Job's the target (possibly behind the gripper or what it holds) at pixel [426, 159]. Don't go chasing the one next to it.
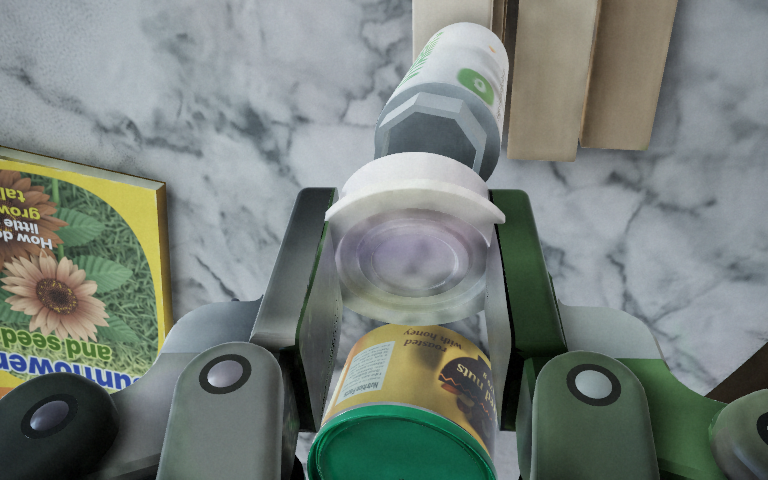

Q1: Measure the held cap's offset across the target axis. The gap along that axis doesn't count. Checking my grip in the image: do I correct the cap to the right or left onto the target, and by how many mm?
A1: Left, 1.5 mm
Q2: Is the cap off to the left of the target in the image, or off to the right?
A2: It's off to the right.
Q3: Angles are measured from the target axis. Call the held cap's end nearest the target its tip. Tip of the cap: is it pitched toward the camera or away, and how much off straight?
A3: Toward, 14°
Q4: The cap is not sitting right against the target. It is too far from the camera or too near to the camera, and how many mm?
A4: Too far from the camera, by 2.7 mm.
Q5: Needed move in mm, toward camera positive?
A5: 2.7 mm
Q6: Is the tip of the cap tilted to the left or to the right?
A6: The tip is tilted to the left.
